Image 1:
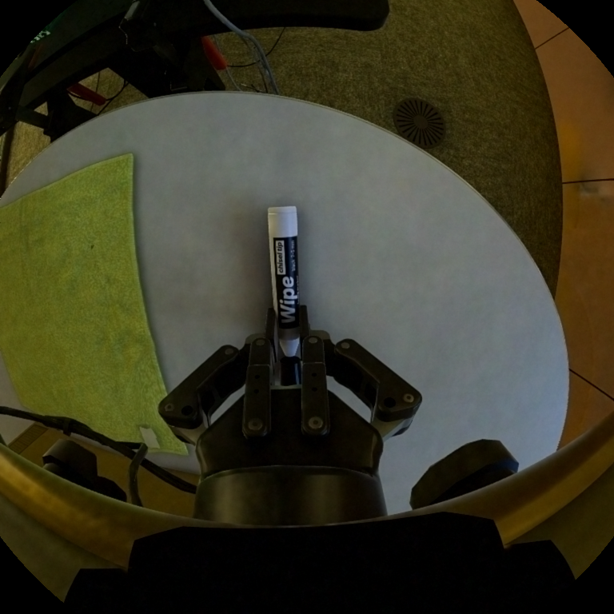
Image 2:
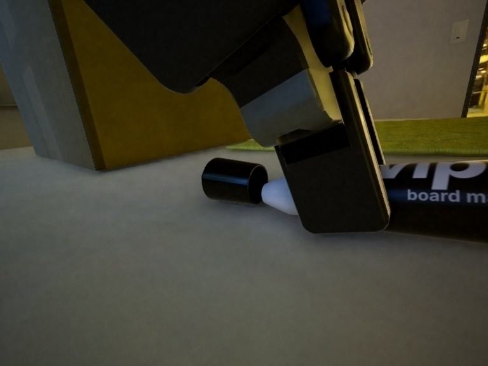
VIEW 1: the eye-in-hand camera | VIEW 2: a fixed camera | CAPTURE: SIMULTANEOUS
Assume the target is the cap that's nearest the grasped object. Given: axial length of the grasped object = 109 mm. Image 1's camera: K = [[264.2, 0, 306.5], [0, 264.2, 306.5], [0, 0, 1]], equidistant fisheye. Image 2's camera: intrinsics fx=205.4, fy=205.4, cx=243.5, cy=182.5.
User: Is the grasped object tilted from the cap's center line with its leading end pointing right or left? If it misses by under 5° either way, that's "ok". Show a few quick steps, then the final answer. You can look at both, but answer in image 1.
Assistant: Leading end at (290, 354)
50 mm back along its center line: (286, 292)
If it were straight, that would be at (285, 290)
The difference has a component of 0.6 px right
At about 1.41 px/mm, that's 0.6 / 1.41 = 0.4 mm
Its tail end leans asin(0.4 / 50) = 0° that way
Answer: ok
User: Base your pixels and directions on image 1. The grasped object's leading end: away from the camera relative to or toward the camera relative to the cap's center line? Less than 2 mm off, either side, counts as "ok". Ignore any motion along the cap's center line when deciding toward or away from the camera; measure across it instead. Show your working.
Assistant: Image 1: leading end at (290, 354), cap at (290, 360)
Image 2: leading end at (267, 193), cap at (258, 184)
Let g be the gap along the axis, d the offset away from image 1's camera, and s the offset to the right in image 1
s ≈ 0.4 mm
In image 1 it looks 4.7 mm out along the axis: 0.9 g + 0.44 d = 4.7
In image 2 it looks 3.0 mm across the axis (down is positive): 0.9 d + 0.45 s = 3.0
Solving: g = 3.7 mm, d = 3.1 mm
Answer: away
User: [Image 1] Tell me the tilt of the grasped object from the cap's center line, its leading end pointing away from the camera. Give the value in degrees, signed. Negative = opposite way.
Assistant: 7
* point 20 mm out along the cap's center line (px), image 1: (288, 335)
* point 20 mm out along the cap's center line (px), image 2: (308, 191)
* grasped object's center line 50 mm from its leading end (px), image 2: (442, 200)
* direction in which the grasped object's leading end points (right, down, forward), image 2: [-0.79, 0.00, 0.62]
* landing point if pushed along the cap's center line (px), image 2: (258, 192)
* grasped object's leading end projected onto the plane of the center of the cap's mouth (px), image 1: (290, 358)
